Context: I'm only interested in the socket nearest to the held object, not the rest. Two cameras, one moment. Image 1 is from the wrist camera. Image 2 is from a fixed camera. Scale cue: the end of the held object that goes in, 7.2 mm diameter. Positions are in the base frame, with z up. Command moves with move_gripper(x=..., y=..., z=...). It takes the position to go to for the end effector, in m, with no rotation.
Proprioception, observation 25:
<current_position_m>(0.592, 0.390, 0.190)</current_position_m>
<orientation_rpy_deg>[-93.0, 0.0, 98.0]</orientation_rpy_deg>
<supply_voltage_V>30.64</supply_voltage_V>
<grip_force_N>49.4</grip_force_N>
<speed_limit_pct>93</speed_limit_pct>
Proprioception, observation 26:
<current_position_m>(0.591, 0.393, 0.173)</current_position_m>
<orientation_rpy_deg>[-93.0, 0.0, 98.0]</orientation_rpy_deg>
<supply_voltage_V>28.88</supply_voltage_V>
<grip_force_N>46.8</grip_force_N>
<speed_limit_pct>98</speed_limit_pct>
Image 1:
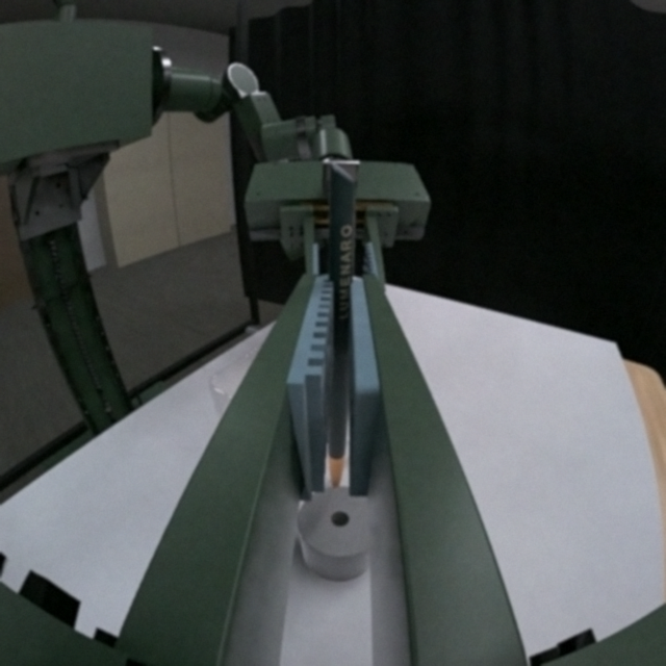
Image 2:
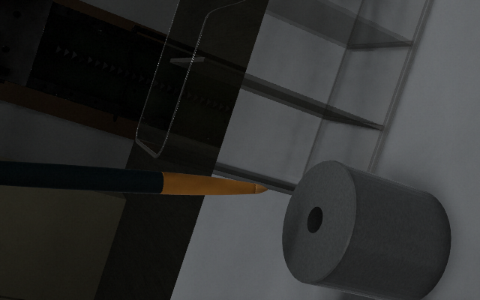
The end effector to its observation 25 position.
move_gripper(x=0.592, y=0.390, z=0.190)

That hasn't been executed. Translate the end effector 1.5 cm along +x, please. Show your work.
Now at (0.591, 0.393, 0.173)
Move by (0.015, 0.000, 0.000)
x: 0.591 + 0.015 = 0.606
y: 0.393 + 0.000 = 0.393
z: 0.173 + 0.000 = 0.173
Answer: move_gripper(x=0.606, y=0.393, z=0.173)

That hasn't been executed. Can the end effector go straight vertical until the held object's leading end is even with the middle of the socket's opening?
move_gripper(x=0.591, y=0.393, z=0.154)
